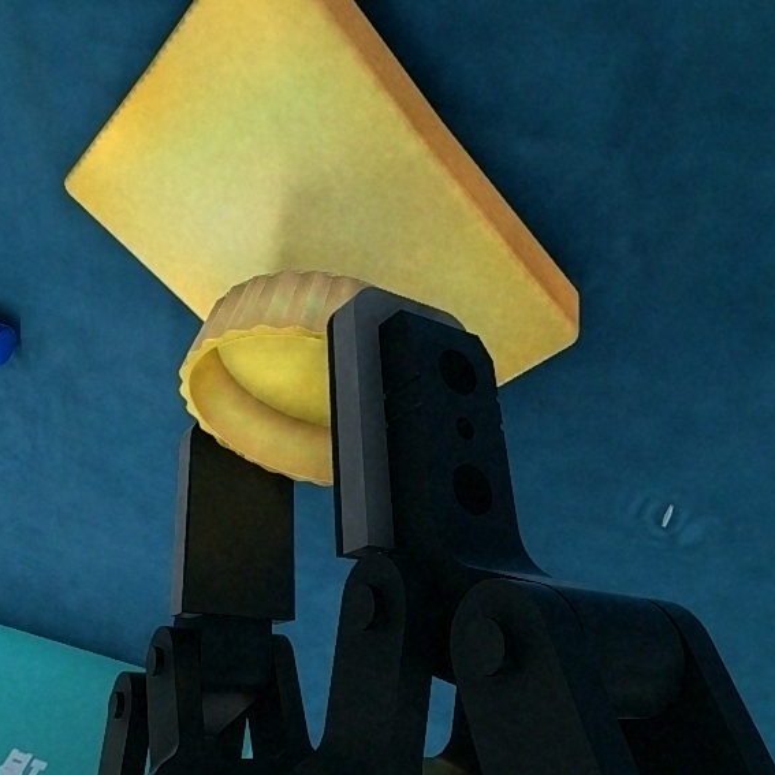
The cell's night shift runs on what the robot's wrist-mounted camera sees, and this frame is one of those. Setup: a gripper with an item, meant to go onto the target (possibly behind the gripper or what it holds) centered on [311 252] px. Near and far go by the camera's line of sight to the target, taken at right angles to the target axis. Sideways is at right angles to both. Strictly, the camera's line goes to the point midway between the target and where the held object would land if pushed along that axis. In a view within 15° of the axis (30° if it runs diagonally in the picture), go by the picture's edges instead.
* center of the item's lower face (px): (328, 355)
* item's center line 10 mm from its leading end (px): (316, 398)
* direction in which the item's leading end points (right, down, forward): [0.23, -0.79, 0.56]
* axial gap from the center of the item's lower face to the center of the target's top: 29.9 mm
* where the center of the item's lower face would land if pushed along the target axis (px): (364, 281)
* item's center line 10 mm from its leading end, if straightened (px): (313, 385)
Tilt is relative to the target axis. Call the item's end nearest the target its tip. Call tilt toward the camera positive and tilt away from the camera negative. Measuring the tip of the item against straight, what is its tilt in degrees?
+15.5°
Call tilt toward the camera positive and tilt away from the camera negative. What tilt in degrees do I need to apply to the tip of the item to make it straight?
-15.5°
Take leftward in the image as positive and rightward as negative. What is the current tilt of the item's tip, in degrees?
9.8°
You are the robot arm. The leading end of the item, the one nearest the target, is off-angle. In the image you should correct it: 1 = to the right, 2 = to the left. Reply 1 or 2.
1
